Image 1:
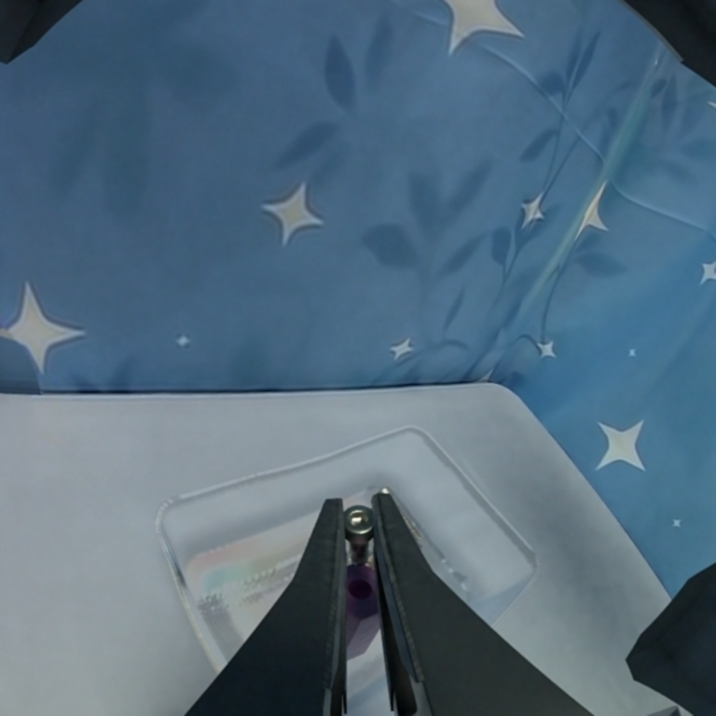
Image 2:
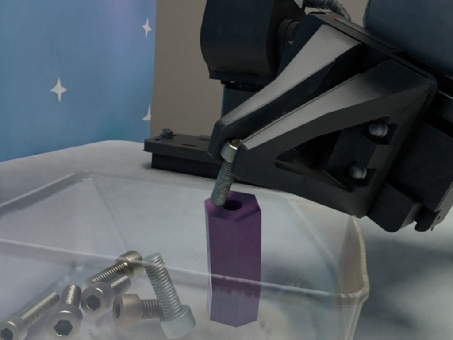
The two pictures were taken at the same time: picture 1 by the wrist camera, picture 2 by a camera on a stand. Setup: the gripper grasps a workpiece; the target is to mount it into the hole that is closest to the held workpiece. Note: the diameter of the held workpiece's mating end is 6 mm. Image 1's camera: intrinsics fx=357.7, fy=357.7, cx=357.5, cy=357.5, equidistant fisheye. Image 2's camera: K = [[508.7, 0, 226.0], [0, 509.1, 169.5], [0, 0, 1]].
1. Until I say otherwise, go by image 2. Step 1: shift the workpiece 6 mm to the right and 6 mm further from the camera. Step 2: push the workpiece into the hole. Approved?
Not yet. Swing the workpiece's back end 19° to the left, pivoting on its leading end. Then make that move, and push it straight in.
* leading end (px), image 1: (359, 559)
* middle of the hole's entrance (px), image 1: (360, 589)
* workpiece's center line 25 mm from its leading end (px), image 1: (358, 522)
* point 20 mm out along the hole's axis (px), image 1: (375, 552)
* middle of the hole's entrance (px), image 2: (232, 205)
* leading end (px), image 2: (216, 202)
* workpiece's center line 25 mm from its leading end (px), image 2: (236, 147)
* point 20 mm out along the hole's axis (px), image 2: (231, 160)
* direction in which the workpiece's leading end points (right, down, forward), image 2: [-0.30, 0.82, 0.48]
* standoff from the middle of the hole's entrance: 5 mm
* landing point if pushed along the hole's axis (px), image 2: (217, 214)
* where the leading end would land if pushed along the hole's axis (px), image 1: (355, 568)

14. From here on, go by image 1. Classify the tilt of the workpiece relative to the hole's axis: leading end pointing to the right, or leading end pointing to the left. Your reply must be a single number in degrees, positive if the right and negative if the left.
+8

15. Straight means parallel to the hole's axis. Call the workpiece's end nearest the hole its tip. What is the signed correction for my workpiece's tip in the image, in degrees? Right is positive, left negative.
-8°
